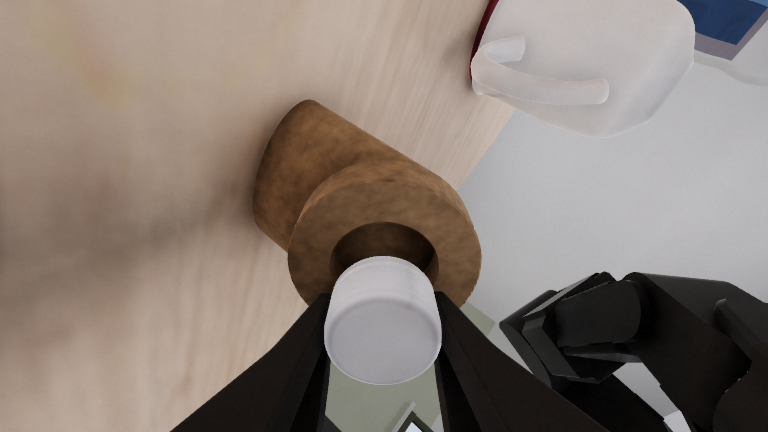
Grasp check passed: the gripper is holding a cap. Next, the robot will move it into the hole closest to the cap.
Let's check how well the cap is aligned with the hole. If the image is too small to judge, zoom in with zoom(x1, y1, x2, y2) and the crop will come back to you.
zoom(260, 180, 480, 400)
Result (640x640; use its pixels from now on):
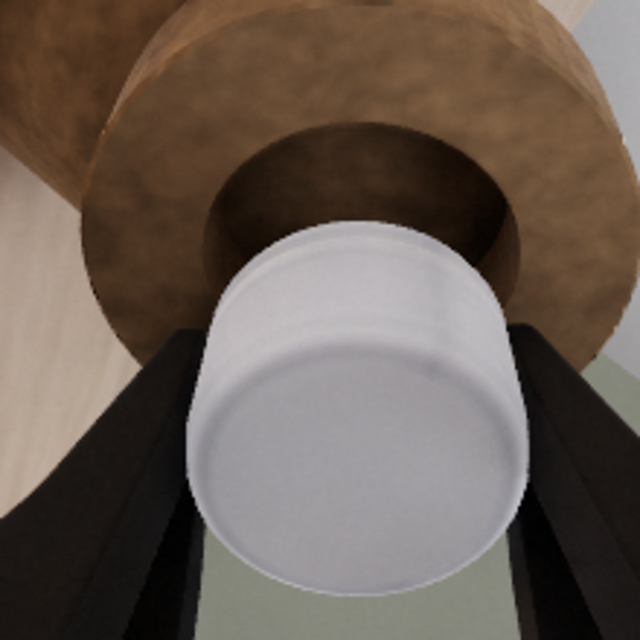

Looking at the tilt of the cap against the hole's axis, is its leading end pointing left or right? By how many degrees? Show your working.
Leading end at [358, 337]
20 mm back along its center line: [357, 466]
If it were straight, that would be at [354, 483]
The difference has a component of 2.5 px right
At about 10.69 px/mm, that's 2.5 / 10.69 = 0.2 mm
Its back end leans asin(0.2 / 20) = 1° that way, so its leading end points left
=> Left, 1°

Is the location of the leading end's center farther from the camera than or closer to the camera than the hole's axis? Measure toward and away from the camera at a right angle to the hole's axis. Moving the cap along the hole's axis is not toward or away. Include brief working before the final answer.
Leading end at [358, 337], hole at [361, 259]
Gap along the axis ≈ 2.5 mm
Pushed straight in, it lands at [359, 323]
Its miss has a component of 63.3 px farther from the camera
Scale that way ≈ 7.09 px/mm
Offset = 63.3 / 7.09 = 8.9 mm
=> Farther
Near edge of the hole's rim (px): [364, 121]
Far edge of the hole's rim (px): [357, 378]
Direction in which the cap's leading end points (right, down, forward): [0.00, -0.39, 0.92]
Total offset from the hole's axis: 8.9 mm
